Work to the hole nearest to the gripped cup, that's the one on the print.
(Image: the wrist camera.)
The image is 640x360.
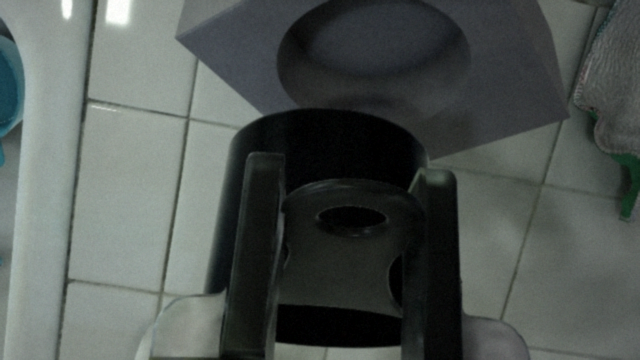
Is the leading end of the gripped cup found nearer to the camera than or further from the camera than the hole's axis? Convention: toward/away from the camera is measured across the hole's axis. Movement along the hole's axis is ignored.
Further
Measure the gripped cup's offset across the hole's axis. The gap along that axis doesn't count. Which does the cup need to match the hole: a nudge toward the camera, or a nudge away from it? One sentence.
It needs a nudge toward the camera.
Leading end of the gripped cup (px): (328, 155)
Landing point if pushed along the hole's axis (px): (333, 76)
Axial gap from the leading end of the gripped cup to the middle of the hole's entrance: 38 mm
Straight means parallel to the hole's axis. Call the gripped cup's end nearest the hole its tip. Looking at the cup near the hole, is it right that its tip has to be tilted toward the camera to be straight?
No
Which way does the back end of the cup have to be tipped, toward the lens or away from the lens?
Toward the lens
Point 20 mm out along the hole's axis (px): (371, 111)
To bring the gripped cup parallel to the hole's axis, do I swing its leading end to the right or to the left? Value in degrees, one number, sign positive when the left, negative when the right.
0
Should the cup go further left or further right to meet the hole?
right
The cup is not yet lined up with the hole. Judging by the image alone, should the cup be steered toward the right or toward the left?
Toward the right
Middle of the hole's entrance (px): (372, 71)
